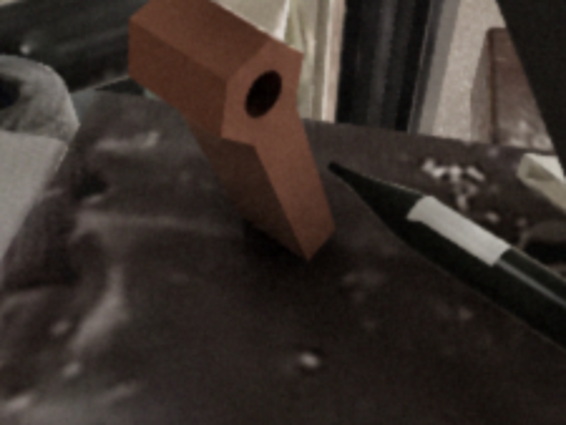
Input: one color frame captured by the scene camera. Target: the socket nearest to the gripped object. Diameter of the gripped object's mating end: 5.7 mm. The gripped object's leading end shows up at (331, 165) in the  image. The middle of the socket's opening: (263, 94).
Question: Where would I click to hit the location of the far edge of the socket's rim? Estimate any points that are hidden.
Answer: (275, 102)
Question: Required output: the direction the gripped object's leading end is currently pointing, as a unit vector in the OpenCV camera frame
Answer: [-0.78, -0.51, 0.36]
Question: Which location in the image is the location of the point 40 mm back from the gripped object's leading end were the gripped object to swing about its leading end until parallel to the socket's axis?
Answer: (540, 301)
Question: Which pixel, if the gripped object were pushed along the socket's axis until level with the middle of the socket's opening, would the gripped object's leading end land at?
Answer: (276, 130)
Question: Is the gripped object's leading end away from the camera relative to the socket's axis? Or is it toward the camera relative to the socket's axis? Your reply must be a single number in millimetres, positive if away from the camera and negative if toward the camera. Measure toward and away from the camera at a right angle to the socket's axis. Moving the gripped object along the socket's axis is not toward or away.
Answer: 8.8
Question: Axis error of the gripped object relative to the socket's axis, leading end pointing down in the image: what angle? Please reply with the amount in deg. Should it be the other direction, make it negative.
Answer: 0
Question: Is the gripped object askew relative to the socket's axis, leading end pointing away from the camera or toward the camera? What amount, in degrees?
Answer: Away, 4°
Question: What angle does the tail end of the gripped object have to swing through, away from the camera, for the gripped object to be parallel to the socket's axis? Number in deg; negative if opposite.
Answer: 4
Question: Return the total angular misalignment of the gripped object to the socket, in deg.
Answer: 4°
